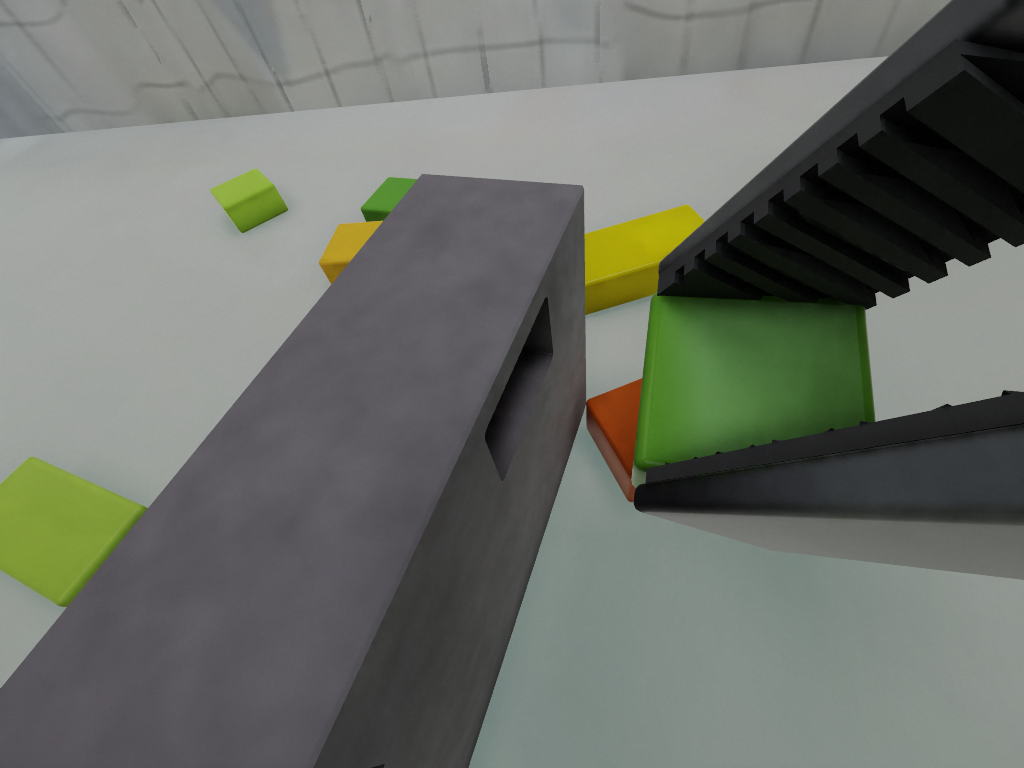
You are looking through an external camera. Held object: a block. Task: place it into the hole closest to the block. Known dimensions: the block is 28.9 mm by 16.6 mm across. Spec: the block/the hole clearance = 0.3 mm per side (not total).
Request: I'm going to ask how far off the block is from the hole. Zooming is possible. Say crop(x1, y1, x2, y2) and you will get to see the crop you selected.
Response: crop(300, 80, 900, 680)
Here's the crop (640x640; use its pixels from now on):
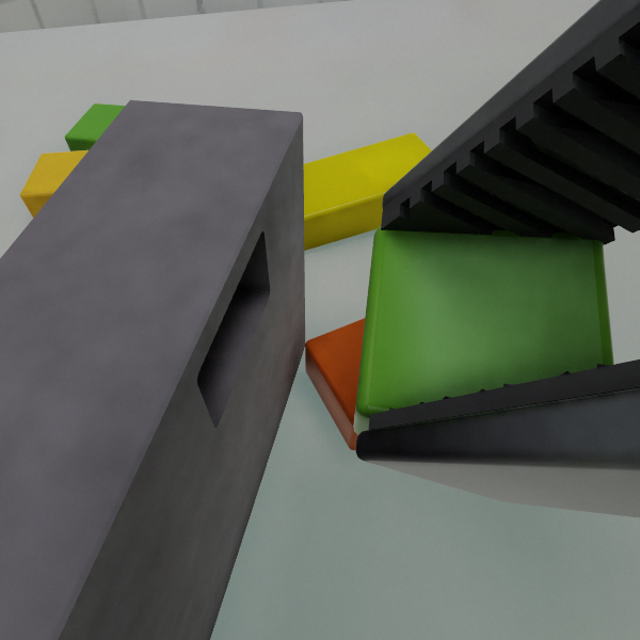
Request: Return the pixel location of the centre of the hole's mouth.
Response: (240, 328)
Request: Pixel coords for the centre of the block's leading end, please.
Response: (363, 332)
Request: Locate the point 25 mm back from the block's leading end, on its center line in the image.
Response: (551, 352)
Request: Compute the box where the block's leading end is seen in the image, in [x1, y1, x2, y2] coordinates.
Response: [352, 220, 375, 436]
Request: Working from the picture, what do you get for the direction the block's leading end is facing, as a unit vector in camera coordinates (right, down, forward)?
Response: [-0.96, -0.10, 0.28]
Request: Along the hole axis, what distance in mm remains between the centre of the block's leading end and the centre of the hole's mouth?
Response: 19.1 mm
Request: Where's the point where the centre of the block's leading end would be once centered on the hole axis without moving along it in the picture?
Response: (358, 355)
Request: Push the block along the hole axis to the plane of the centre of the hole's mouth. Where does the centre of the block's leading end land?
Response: (245, 307)
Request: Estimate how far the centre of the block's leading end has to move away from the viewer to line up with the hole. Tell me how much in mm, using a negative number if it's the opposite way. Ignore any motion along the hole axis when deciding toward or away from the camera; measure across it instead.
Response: -0.6
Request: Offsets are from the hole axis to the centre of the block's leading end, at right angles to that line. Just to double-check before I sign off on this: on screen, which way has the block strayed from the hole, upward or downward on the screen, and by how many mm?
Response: Upward, 3.5 mm
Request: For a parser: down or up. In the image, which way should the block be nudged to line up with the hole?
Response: down
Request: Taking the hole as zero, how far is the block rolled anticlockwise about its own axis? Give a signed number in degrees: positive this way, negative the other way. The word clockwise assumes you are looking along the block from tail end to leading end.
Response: 12.7
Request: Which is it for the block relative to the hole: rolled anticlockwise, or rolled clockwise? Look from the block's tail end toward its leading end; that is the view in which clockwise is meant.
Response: anticlockwise
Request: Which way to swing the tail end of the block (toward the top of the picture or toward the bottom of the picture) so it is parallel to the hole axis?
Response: down
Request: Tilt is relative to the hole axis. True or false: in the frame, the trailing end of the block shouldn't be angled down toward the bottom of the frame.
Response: False
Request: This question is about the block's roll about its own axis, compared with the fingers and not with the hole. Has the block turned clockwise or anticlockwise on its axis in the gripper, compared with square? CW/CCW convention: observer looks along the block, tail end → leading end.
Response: anticlockwise
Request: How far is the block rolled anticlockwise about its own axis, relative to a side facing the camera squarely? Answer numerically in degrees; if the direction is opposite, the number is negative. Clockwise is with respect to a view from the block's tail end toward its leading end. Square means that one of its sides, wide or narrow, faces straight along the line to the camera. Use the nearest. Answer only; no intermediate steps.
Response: -22.3
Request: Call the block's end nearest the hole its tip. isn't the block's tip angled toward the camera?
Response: yes
